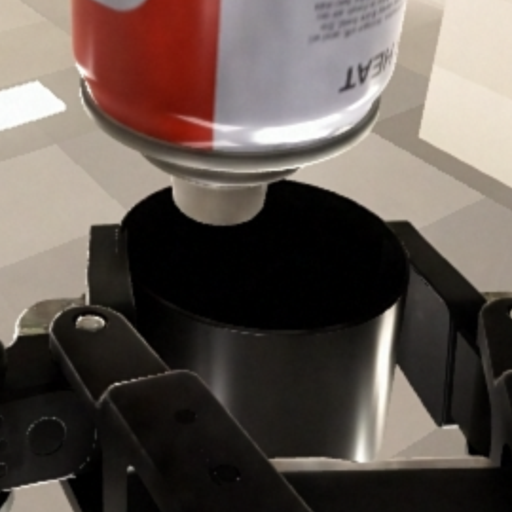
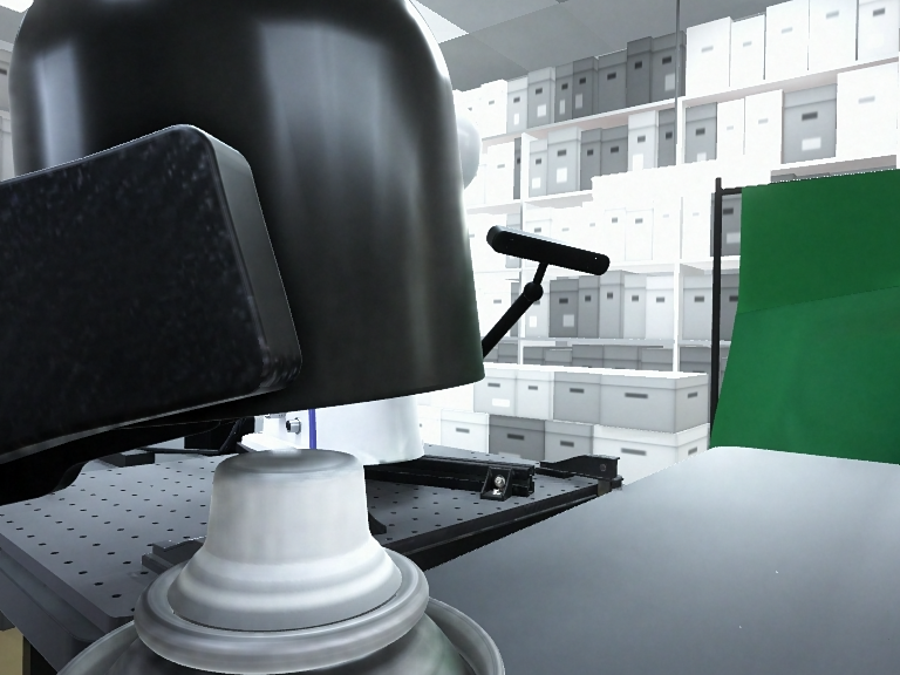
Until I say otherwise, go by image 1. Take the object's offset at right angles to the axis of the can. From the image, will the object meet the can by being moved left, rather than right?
Yes
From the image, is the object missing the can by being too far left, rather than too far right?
No
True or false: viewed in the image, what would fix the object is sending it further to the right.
False
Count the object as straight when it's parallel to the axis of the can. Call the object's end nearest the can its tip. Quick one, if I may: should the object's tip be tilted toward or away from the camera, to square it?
Toward
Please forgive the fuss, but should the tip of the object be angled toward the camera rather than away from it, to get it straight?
Yes
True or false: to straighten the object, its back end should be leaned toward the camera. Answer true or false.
false
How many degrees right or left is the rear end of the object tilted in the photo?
2° right.
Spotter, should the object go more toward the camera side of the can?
No
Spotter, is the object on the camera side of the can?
Yes
